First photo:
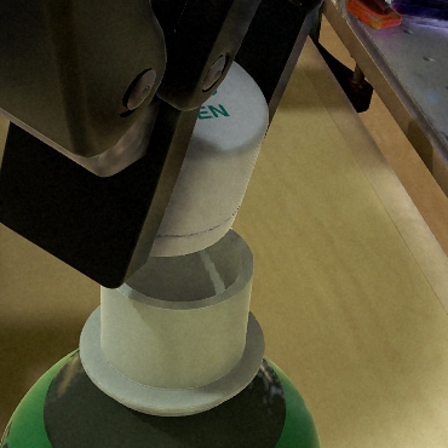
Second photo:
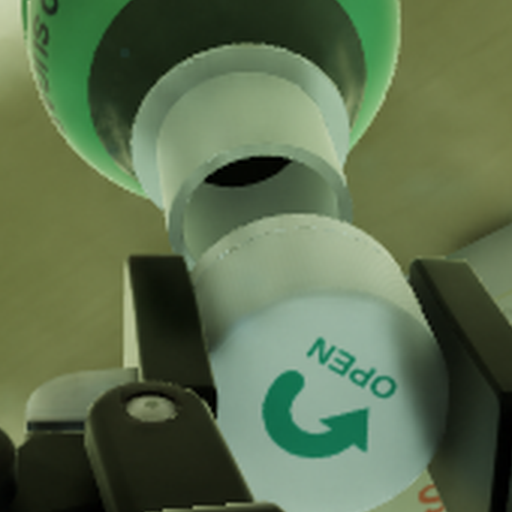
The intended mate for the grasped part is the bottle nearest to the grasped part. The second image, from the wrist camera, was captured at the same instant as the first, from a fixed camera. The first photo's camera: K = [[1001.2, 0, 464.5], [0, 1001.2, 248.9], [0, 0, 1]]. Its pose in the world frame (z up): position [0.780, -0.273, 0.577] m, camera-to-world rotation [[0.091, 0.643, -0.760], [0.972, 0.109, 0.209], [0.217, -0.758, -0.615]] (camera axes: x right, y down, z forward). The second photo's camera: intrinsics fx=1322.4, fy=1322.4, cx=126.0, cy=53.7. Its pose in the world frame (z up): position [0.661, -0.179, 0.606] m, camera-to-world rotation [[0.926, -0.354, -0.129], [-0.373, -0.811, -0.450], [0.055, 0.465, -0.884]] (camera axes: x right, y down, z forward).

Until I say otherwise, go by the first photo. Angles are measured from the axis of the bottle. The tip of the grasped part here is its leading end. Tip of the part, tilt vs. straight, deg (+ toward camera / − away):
-5°

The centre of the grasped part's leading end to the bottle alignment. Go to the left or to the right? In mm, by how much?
Right, 6 mm

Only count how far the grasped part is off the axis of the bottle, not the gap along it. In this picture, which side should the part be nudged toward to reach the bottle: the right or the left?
It should be nudged toward the right.

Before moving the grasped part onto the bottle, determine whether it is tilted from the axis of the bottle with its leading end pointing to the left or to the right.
Left

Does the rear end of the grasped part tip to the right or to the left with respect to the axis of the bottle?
Right

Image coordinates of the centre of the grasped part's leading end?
(142, 186)

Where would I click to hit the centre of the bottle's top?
(179, 258)

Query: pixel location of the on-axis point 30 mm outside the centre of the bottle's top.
(187, 110)

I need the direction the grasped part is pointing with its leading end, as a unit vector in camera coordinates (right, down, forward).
[-0.42, 0.67, 0.61]

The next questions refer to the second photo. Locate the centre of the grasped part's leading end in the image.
(292, 325)

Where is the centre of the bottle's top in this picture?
(260, 222)

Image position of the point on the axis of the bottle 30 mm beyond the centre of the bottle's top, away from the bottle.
(298, 374)

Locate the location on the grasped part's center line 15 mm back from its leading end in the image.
(313, 384)

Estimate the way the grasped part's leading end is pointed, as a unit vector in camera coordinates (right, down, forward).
[-0.04, -0.26, 0.96]

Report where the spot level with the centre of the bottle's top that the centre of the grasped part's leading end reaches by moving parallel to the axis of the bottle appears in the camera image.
(275, 258)

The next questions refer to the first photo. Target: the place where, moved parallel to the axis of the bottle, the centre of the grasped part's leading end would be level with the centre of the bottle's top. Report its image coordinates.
(140, 253)

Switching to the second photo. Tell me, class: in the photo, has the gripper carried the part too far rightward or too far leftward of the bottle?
It has carried it too far rightward.

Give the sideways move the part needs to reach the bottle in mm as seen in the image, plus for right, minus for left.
-1 mm

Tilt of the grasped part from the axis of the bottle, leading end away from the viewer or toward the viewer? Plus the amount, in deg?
Away, 12 degrees

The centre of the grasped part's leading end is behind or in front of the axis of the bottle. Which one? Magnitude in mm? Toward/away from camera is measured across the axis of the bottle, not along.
Behind, 6 mm
